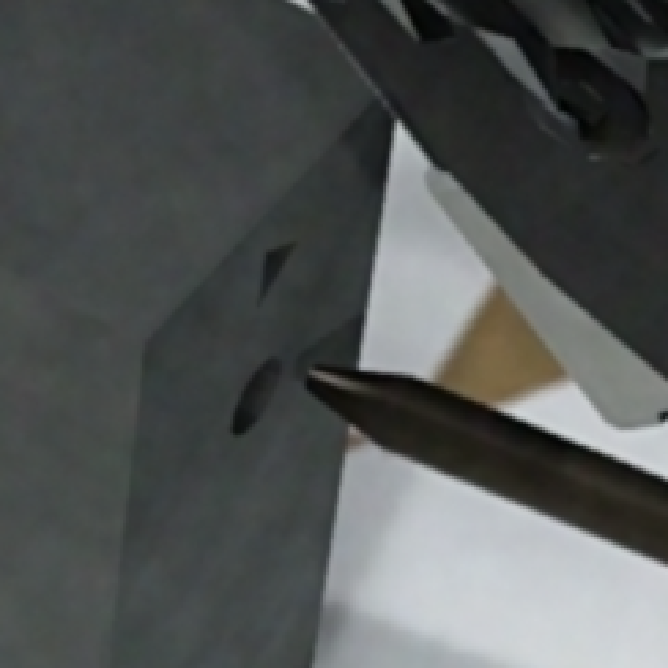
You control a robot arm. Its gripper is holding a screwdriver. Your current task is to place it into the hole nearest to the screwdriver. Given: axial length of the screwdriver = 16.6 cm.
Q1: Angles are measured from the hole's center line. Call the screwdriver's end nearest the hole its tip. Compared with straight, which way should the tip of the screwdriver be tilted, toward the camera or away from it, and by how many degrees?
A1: Toward the camera, 5°
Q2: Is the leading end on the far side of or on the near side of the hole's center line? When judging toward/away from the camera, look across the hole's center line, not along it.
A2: Far side
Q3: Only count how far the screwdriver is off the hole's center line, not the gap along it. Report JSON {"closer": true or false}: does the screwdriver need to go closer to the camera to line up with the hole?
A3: {"closer": true}
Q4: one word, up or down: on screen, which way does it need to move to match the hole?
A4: down
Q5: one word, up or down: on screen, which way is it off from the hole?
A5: up
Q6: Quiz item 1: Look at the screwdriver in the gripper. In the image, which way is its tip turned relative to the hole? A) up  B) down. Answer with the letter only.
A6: B
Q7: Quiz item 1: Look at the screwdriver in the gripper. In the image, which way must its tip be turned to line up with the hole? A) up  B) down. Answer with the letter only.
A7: A
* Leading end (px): (311, 377)
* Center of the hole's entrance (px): (256, 395)
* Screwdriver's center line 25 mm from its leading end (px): (618, 502)
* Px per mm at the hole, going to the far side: 4.3
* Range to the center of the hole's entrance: 42.4 cm
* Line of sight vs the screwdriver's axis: 67°
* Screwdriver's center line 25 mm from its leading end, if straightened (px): (610, 540)
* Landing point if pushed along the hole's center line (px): (285, 363)
